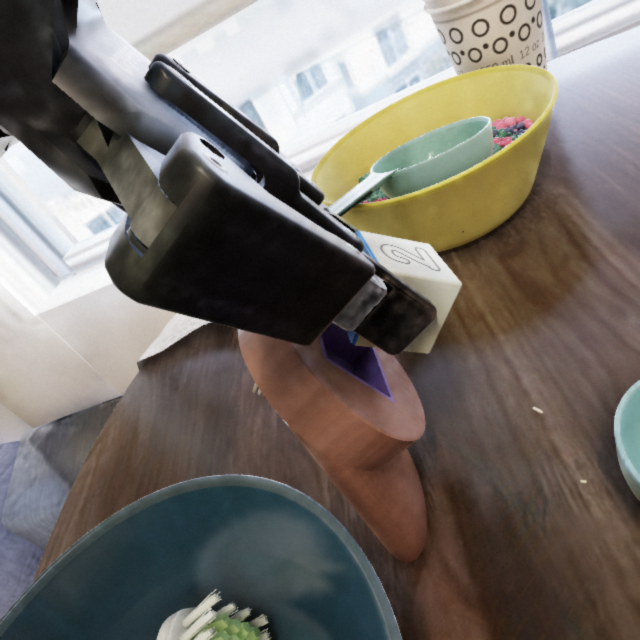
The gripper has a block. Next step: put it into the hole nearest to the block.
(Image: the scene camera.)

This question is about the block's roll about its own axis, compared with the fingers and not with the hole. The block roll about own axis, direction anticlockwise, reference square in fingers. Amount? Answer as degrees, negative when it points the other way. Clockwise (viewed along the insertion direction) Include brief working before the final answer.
Across its leading end, its midline runs from x=340, y=321 to x=415, y=331
Square in the fingers, that would run from x=340, y=321 to x=415, y=330
So it's rolled about 1° clockwise
Final answer: -1
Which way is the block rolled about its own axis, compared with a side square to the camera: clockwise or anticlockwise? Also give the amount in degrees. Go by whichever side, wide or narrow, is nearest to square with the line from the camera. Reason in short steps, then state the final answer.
Across its leading end, its midline runs from x=340, y=321 to x=415, y=331
Square to the camera, that would run from x=340, y=310 to x=418, y=342
So it's rolled about 30° anticlockwise
Final answer: Anticlockwise, 30°
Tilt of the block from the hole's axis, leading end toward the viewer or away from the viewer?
Away
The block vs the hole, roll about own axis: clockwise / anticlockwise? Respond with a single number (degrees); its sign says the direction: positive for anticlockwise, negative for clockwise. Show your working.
Across its leading end, its midline runs from x=340, y=321 to x=415, y=331
Matched to the hole, that would run from x=339, y=319 to x=416, y=332
So it's rolled about 4° anticlockwise
Final answer: 4
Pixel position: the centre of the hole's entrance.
x=352, y=351
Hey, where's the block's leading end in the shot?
x=379, y=326
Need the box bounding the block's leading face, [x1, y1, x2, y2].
[331, 299, 430, 355]
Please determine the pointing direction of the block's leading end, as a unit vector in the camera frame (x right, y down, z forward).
[-0.28, 0.82, 0.50]
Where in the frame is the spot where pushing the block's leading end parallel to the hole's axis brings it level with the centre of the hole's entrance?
x=352, y=351
